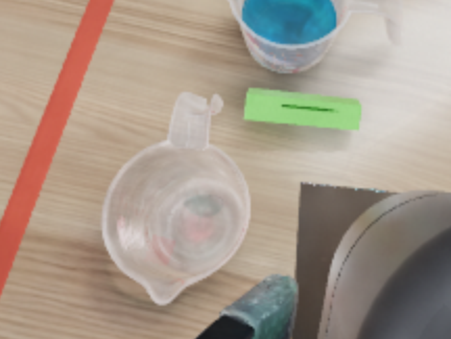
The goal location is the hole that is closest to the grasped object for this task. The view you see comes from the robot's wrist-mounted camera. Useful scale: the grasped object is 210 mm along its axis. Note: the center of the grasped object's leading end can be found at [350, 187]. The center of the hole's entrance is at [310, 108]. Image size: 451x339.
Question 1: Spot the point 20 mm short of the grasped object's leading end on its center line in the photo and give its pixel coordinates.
[354, 202]
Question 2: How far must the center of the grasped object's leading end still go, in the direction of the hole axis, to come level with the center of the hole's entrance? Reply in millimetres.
Unclear when looking along the axis: about 191 to 240 mm. A side view would settle it.
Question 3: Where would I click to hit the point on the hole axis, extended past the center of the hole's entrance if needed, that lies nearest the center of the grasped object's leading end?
[331, 197]
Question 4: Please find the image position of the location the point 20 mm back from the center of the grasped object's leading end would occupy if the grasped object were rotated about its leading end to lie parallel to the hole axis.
[355, 203]
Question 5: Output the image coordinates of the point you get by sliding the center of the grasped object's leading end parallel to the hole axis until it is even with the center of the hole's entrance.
[320, 103]
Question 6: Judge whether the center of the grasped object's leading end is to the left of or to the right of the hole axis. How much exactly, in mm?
8 mm right
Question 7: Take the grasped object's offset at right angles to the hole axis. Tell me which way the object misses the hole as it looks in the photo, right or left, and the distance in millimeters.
Right, 8 millimeters
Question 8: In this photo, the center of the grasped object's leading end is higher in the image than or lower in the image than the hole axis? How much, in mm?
4 mm higher
